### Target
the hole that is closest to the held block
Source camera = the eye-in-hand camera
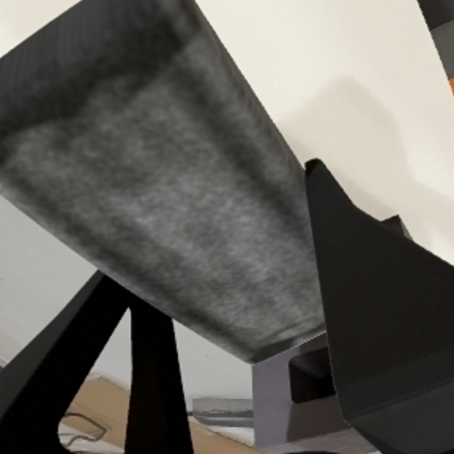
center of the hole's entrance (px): (346, 365)
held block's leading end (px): (306, 313)
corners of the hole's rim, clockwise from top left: (287, 358), (401, 321), (412, 371), (291, 405)
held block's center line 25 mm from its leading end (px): (275, 283)
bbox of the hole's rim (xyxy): [287, 321, 412, 405]
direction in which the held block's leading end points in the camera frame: [0.41, 0.62, 0.66]
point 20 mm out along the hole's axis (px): (324, 347)
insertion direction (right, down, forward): [0.49, 0.66, 0.56]
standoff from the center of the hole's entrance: 39.4 mm
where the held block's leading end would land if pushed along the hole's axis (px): (352, 354)
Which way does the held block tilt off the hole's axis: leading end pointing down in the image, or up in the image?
up
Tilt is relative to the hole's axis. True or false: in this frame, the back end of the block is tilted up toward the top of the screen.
False
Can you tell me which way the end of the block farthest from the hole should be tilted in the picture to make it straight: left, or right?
Left
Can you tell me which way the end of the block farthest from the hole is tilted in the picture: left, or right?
Right
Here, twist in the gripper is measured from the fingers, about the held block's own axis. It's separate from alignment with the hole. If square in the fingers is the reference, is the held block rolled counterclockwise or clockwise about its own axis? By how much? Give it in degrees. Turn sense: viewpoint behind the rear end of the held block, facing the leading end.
7° counterclockwise
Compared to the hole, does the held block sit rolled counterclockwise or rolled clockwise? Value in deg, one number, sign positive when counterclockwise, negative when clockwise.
12
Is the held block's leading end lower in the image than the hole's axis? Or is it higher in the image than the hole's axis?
higher
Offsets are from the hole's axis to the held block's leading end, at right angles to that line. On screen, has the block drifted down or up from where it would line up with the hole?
Up
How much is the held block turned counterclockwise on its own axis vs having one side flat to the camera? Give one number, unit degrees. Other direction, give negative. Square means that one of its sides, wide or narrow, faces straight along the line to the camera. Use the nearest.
-22
